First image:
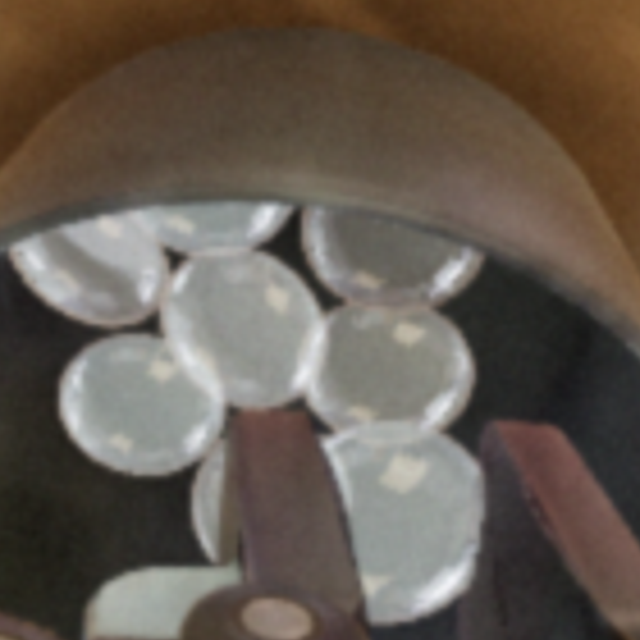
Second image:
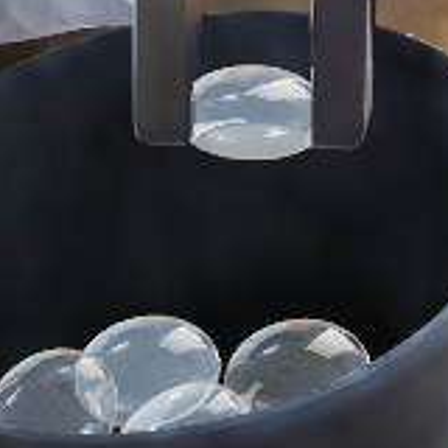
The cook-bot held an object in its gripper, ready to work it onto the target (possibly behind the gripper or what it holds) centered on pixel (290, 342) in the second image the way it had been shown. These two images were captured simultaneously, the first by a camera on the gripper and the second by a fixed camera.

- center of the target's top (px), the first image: (391, 267)
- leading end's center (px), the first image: (378, 501)
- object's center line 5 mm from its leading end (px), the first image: (386, 532)
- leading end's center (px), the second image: (252, 140)
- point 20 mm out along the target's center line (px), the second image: (266, 219)
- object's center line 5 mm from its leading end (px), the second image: (252, 103)
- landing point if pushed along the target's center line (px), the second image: (292, 343)
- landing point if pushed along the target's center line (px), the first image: (393, 269)
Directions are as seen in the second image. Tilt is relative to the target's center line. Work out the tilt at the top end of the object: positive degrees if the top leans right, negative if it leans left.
+11°
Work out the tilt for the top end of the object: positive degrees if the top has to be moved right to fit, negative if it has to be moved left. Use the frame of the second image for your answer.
-11°
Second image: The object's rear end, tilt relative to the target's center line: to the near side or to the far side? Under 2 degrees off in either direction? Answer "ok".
far side
